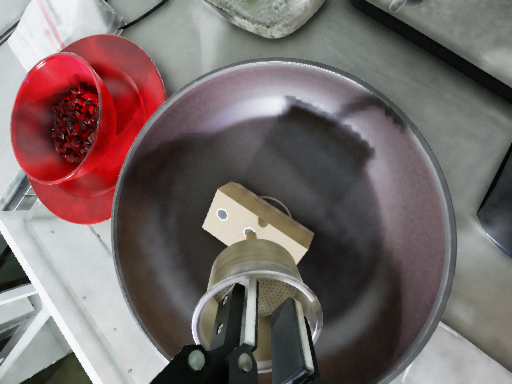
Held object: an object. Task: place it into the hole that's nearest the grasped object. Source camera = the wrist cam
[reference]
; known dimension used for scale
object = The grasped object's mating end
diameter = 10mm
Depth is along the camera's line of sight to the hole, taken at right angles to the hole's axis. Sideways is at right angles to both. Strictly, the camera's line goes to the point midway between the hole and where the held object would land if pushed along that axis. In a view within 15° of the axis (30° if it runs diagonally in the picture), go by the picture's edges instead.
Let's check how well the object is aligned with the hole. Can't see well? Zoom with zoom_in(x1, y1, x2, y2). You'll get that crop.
zoom_in(190, 190, 290, 290)
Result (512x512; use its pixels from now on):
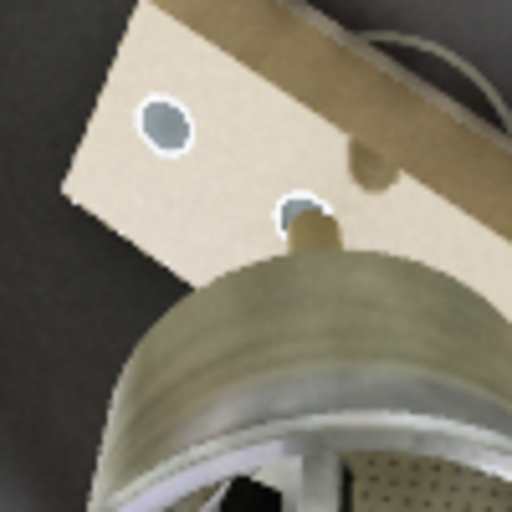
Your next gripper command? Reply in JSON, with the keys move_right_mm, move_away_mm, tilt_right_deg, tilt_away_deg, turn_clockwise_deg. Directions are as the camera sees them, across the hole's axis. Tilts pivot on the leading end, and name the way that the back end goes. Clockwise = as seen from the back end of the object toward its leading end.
{"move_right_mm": -2.4, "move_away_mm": 6.5, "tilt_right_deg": -20, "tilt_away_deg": 18, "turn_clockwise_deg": 0}
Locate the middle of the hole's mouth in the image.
(305, 223)
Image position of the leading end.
(313, 234)
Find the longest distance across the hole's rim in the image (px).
58 px
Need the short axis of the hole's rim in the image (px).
46 px
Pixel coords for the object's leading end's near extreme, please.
(328, 212)
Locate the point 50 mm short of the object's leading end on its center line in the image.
(327, 412)
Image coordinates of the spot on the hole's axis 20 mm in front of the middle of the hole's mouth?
(257, 277)
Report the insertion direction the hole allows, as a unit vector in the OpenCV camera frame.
[0.40, -0.31, 0.86]
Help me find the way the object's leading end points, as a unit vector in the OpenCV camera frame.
[-0.06, -0.31, 0.95]
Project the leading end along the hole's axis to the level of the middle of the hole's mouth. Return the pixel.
(333, 211)
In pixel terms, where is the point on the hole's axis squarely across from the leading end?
(285, 246)
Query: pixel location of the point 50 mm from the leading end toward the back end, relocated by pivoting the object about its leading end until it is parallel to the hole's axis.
(167, 402)
